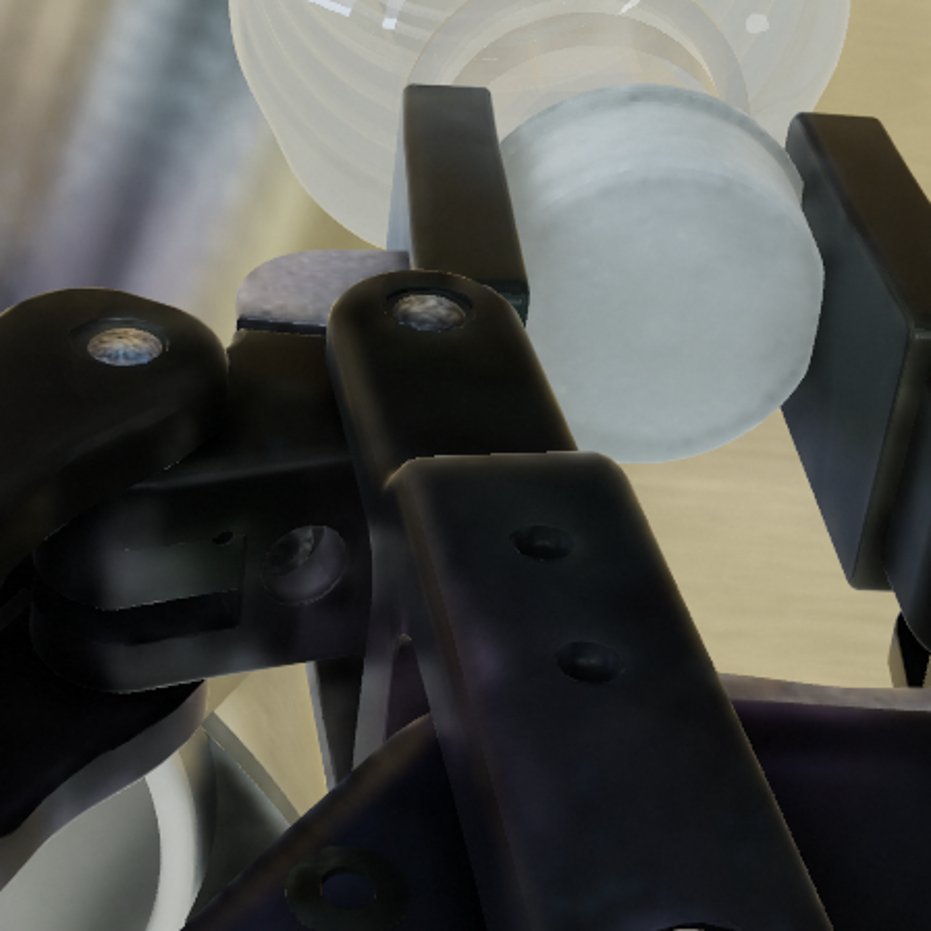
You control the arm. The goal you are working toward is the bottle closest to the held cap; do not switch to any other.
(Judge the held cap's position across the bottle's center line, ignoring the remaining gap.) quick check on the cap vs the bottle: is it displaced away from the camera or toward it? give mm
away from the camera, 3 mm
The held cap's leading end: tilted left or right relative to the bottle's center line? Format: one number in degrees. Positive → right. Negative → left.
0
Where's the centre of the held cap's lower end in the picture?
(630,247)
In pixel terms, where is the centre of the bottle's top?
(589,188)
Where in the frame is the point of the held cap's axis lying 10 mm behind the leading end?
(649,309)
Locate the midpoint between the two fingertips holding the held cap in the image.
(621,207)
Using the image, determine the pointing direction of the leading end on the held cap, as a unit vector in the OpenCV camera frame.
[-0.02, -0.44, 0.90]
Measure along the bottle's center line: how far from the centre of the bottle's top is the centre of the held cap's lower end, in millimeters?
6 mm
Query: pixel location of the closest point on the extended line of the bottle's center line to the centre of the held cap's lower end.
(597,222)
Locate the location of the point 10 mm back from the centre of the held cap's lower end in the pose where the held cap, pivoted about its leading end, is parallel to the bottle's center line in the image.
(648,308)
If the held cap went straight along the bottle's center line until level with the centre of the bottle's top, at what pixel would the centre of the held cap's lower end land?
(620,213)
